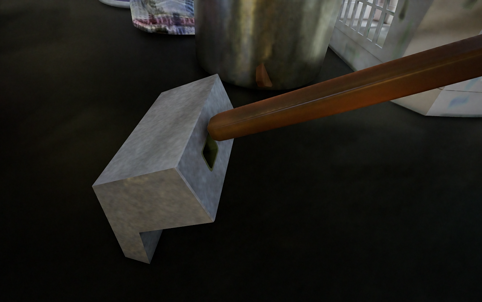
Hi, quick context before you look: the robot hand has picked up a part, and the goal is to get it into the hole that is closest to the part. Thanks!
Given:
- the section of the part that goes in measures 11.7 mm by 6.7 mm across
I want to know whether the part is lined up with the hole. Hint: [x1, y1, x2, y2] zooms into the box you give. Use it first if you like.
[190, 80, 320, 210]
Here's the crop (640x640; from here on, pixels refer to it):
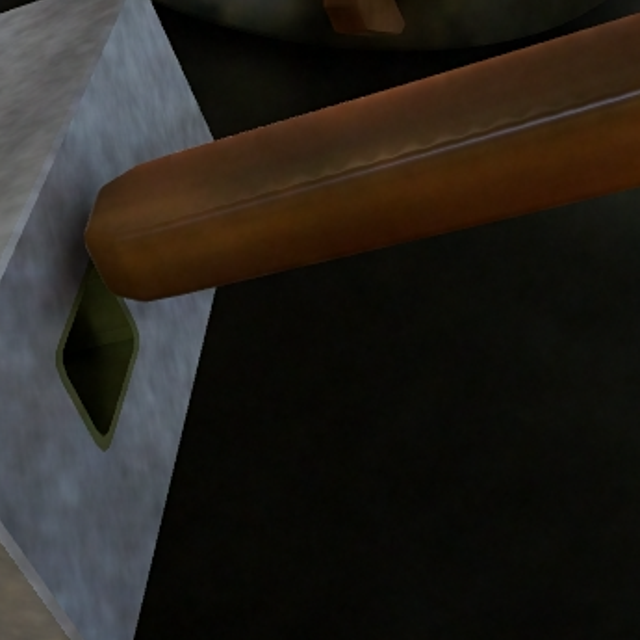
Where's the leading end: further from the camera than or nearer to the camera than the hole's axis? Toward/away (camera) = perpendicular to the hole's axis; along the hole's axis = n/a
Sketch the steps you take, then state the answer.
Leading end at [101, 241], hole at [100, 348]
Gap along the axis ≈ 1.1 mm
Pushed straight in, it lands at [89, 245]
Its miss has a component of 15.4 px further from the camera
Scale that way ≈ 5.43 px/mm
Offset = 15.4 / 5.43 = 2.8 mm
=> further
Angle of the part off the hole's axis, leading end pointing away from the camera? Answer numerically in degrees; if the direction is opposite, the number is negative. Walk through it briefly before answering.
If it were straight, the part would be seen about 66° from end-on
It's seen about 67° from end-on
Its rear end leans 67 - 66 = 1° further from the camera, so its leading end points nearer to the camera
=> -1
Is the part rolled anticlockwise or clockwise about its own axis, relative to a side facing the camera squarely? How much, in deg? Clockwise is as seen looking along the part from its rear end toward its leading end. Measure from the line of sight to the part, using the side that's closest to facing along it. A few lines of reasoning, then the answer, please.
Across its leading end, its midline runs from [84, 210] to [118, 272]
Square to the camera, that would run from [91, 203] to [111, 280]
So it's rolled about 32° anticlockwise
=> 32° anticlockwise
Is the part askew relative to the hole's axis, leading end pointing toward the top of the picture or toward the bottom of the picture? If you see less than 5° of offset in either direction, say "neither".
neither
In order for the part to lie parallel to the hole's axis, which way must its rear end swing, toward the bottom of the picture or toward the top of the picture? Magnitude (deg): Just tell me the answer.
1° up
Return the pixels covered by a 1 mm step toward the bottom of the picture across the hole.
13.0
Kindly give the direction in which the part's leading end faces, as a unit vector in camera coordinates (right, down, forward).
[-0.93, 0.20, 0.31]
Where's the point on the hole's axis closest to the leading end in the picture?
[112, 345]
